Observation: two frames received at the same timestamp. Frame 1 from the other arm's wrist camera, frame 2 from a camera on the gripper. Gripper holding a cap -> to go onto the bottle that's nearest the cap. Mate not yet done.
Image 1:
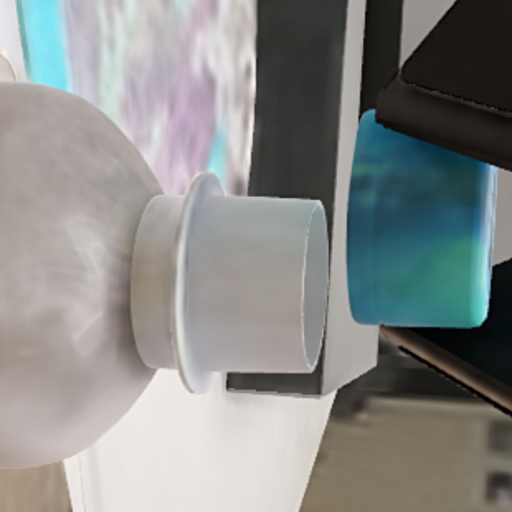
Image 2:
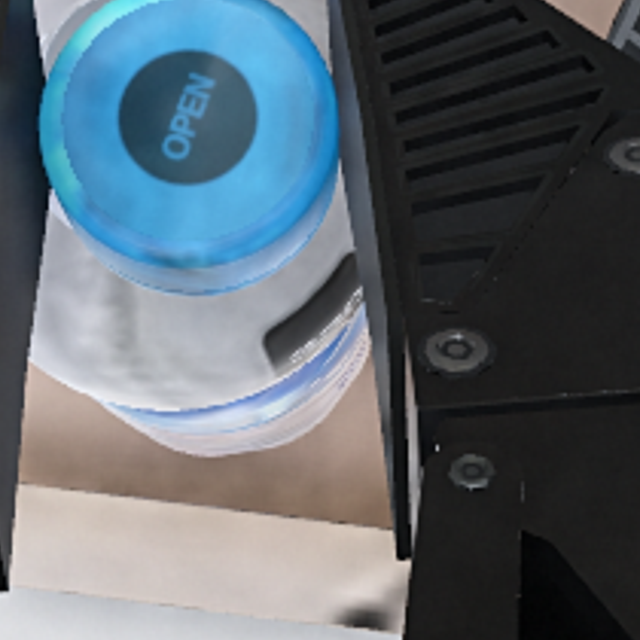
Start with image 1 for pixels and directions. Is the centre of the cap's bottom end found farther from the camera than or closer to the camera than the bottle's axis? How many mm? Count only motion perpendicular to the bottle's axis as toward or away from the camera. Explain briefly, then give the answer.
Image 1: leading end at (362, 218), bottle at (315, 286)
Image 2: leading end at (197, 156), bottle at (141, 84)
Let g be the gap along the axis, d the offset away from image 1's camera, and s the offset downward in image 1
s ≈ -10.0 mm
In image 1 it looks 6.0 mm out along the axis: 0.99 g + 0.14 d = 6.0
In image 2 it looks -9.4 mm out along the axis: 0.26 g - 0.69 d + 0.68 s = -9.4
Solving: g = 5.2 mm, d = 5.7 mm
=> 5.7 mm farther

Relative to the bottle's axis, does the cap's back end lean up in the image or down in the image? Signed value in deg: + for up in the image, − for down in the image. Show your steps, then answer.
Leading end at (362, 218)
10 mm back along its center line: (437, 218)
If it were straight, that would be at (437, 218)
The difference has a component of 0.4 px down in the image
At about 7.12 px/mm, that's 0.4 / 7.12 = 0.1 mm
Its back end leans asin(0.1 / 10) = 1° that way, so its leading end points up in the image
=> -1

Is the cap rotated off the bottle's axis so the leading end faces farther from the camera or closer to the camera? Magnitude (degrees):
1° farther

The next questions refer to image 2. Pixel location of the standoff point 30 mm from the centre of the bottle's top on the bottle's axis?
(114, 8)

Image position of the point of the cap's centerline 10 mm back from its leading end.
(191, 133)

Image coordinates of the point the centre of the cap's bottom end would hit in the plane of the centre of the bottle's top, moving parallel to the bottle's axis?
(199, 166)

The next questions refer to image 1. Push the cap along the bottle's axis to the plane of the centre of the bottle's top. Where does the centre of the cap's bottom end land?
(324, 218)

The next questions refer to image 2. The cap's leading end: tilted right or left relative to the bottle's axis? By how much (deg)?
0°

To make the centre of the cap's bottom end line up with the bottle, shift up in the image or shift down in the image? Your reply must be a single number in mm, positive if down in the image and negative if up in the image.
-9.5
